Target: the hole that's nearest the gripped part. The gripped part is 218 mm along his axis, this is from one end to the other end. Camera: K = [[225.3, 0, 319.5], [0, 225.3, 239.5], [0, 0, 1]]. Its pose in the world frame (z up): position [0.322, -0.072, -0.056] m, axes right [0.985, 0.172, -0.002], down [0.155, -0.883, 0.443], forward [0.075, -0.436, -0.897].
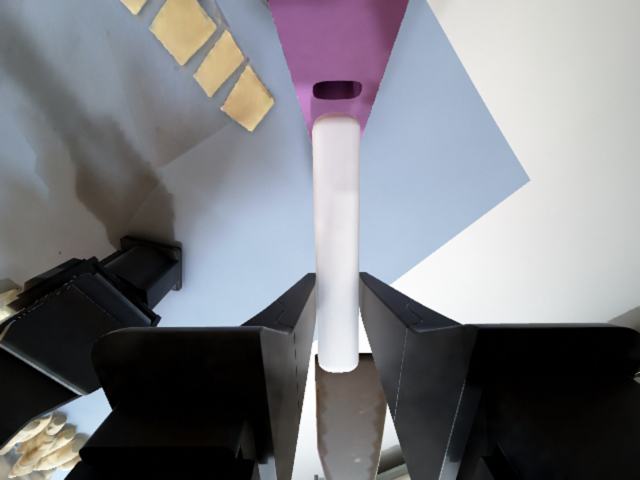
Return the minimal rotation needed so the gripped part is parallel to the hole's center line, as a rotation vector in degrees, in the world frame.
[-3, -1, 0]
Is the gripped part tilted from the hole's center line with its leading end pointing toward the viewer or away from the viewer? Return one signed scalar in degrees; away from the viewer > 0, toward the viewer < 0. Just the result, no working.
-3
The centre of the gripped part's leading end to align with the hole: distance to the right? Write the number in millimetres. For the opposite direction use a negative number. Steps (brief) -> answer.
Leading end at [335, 113], hole at [337, 90]
Gap along the axis ≈ 10.9 mm
Pushed straight in, it lands at [335, 85]
Its miss has a component of 1.2 px to the left
Scale that way ≈ 2.39 px/mm
Offset = 1.2 / 2.39 = 0.5 mm
Final answer: 0.5
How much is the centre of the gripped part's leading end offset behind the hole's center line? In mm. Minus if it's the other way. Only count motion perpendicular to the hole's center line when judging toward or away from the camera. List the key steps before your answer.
Leading end at [335, 113], hole at [337, 90]
Gap along the axis ≈ 10.9 mm
Pushed straight in, it lands at [335, 85]
Its miss has a component of 5.2 px toward the viewer
Scale that way ≈ 1.34 px/mm
Offset = 5.2 / 1.34 = 3.9 mm
Final answer: -3.9
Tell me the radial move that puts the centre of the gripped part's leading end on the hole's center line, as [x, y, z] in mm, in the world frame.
[1.0, -1.2, -3.6]
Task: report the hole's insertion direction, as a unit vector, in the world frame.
[-0.18, 0.92, -0.35]
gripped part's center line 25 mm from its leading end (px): [336, 175]
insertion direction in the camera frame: [-0.01, -0.99, -0.10]
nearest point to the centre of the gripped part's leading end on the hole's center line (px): [337, 117]
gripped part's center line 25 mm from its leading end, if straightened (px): [336, 175]
